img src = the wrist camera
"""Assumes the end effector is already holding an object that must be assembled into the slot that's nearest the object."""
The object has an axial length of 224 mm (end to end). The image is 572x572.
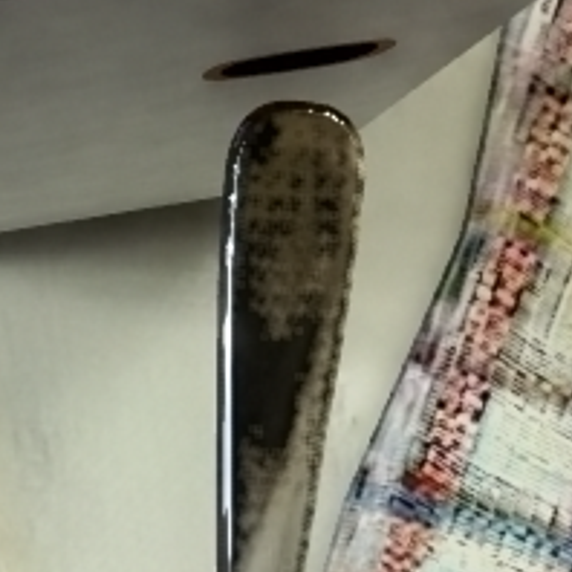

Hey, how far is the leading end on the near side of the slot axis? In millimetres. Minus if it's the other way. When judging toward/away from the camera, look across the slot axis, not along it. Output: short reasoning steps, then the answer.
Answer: Leading end at (302, 100), slot at (299, 60)
Gap along the axis ≈ 4.4 mm
Pushed straight in, it lands at (297, 64)
Its miss has a component of 3.8 px to the far side
Scale that way ≈ 2.17 px/mm
Offset = 3.8 / 2.17 = 1.8 mm
Answer: -1.8
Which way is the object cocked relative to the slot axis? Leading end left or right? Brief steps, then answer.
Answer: Leading end at (302, 100)
50 mm back along its center line: (268, 488)
If it were straight, that would be at (353, 484)
The difference has a component of 84.1 px left
At about 7.29 px/mm, that's 84.1 / 7.29 = 11.5 mm
Its tail end leans asin(11.5 / 50) = 13° that way, so its leading end points right
Answer: right
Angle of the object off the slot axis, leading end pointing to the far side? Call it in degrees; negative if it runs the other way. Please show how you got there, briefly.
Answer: If it were straight, the object would be seen about 77° from end-on
It's seen about 78° from end-on
Its tail end leans 78 - 77 = 1° to the far side, so its leading end points to the near side
Answer: -1
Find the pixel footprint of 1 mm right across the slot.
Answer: 8.2
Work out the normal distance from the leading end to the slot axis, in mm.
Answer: 1.8
